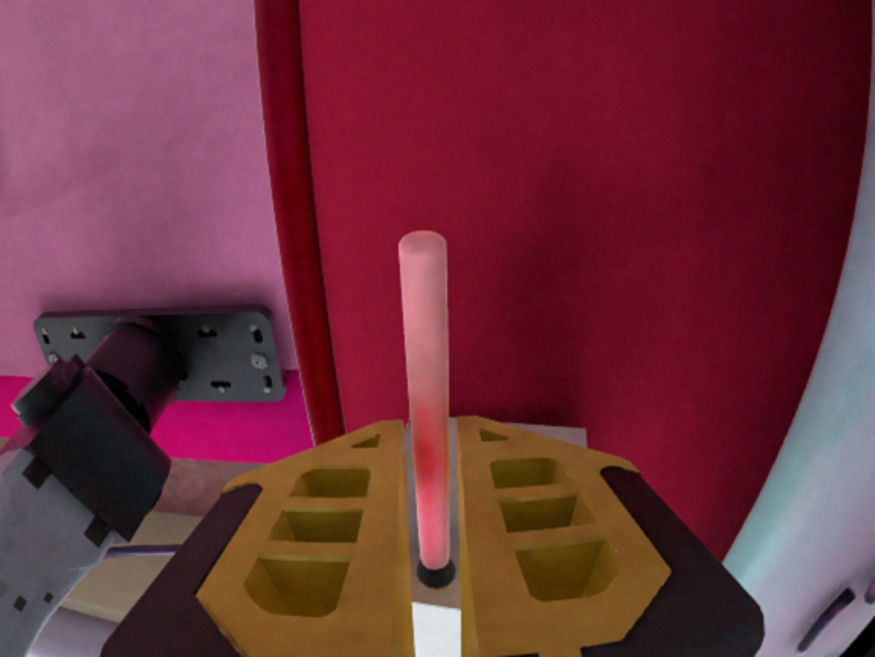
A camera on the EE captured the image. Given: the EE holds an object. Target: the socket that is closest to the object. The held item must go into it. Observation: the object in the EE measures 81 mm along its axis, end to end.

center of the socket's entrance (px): (436, 571)
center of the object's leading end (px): (435, 558)
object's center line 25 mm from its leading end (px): (432, 495)
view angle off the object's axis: 32°
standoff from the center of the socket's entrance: 2.4 mm
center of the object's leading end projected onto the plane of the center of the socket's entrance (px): (435, 563)
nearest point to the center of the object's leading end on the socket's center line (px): (436, 566)

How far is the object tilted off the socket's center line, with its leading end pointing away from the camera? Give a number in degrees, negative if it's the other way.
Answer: 1

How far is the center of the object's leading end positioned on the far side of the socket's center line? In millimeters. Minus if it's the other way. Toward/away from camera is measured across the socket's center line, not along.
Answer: 2.4

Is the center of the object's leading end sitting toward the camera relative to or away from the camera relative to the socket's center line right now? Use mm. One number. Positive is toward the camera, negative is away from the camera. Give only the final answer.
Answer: -2.4
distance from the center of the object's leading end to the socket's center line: 2.4 mm
